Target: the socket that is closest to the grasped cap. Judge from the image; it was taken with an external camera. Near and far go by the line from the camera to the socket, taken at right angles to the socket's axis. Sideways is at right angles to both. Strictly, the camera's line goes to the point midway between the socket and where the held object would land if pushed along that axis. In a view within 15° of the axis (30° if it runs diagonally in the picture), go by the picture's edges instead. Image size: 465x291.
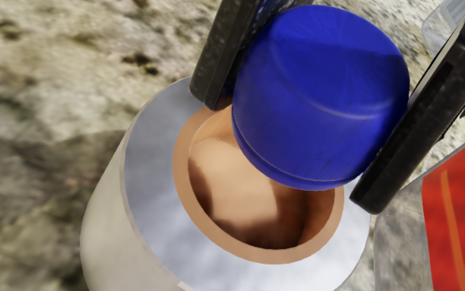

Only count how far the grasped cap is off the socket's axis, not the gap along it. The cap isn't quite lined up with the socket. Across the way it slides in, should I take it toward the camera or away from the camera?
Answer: toward

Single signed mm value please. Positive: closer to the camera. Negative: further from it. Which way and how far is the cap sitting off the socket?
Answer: -1.9

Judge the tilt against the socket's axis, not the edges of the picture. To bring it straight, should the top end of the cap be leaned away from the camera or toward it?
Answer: Lean it 11 degrees away from the camera.

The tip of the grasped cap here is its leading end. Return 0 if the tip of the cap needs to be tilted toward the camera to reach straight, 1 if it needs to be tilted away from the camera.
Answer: 0

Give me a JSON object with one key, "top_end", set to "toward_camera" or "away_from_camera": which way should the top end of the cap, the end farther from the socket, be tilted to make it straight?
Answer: {"top_end": "away_from_camera"}

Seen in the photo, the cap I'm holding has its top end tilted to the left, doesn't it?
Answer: Yes

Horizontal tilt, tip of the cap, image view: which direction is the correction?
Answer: Left
